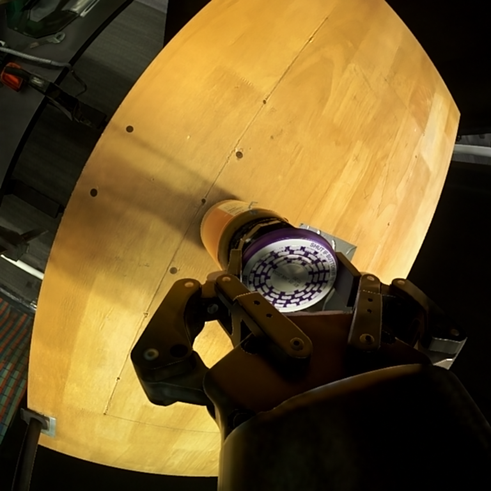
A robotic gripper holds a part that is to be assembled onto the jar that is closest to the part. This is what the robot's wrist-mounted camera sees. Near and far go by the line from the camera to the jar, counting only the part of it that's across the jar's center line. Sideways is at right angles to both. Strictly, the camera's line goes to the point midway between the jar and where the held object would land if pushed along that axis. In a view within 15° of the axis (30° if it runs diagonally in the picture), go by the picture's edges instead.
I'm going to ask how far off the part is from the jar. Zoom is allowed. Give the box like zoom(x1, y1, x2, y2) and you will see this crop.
zoom(180, 150, 360, 330)
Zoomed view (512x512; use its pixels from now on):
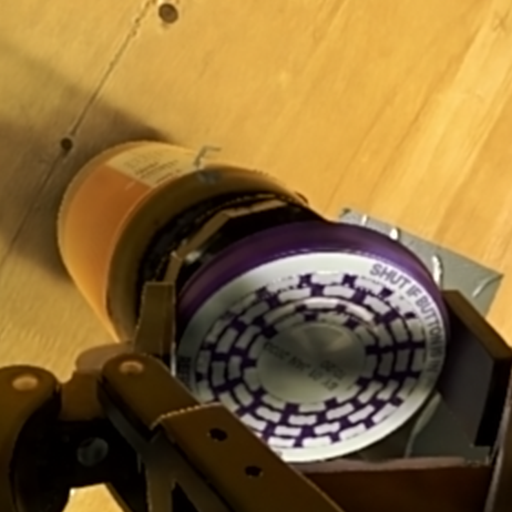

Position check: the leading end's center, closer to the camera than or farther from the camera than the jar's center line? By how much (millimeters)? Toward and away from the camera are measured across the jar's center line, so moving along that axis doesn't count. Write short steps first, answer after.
Leading end at [306, 344], jar at [271, 320]
Gap along the axis ≈ 19.1 mm
Pushed straight on, it lands at [271, 319]
Its miss has a component of 1.1 px closer to the camera
Scale that way ≈ 3.26 px/mm
Offset = 1.1 / 3.26 = 0.3 mm
Final answer: closer, 0.3 mm

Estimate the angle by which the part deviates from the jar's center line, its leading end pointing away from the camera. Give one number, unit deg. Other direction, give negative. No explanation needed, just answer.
4

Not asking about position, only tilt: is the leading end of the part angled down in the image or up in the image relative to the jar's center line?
up

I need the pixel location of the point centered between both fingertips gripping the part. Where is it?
[298, 311]

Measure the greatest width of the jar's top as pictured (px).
230 px

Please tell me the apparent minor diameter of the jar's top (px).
194 px

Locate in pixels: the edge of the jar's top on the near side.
[183, 258]

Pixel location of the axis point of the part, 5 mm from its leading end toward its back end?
[310, 357]

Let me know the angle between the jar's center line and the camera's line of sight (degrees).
33°

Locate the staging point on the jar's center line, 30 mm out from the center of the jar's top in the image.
[331, 361]

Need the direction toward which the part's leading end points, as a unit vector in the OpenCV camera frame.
[-0.01, -0.55, 0.83]

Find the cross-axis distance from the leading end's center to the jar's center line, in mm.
0.4 mm
